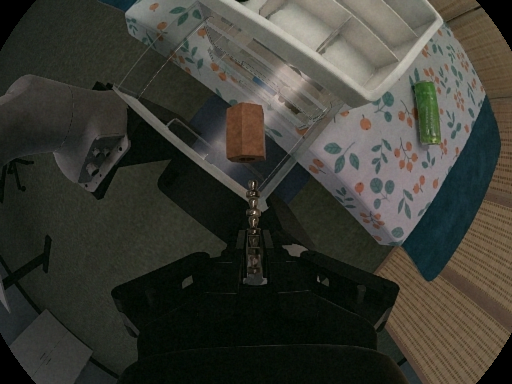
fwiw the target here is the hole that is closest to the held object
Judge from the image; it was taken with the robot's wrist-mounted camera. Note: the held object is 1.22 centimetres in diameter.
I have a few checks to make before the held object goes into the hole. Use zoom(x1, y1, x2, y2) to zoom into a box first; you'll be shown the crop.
zoom(190, 130, 300, 240)
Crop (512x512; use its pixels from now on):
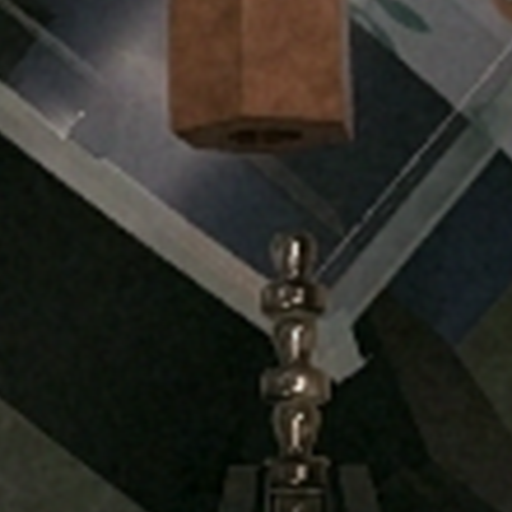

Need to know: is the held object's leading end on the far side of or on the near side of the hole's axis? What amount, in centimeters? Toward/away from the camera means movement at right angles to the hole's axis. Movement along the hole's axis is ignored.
Can't tell exactly from this view: somewhere between 0.9 cm to the near side and 0.9 cm to the far side. I'd look again from closer, or from another side.

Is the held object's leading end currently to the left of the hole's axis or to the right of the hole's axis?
right

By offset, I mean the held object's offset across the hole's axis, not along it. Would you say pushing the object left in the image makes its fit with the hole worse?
No

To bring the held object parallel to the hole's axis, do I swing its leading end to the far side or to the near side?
near side

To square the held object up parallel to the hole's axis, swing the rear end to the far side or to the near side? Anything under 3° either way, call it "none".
far side
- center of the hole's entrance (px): (264, 136)
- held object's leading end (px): (293, 234)
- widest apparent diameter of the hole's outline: 75 px
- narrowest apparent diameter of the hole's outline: 16 px
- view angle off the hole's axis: 78°
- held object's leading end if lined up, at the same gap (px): (267, 237)
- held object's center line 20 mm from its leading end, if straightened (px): (296, 343)
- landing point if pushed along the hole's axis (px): (290, 131)
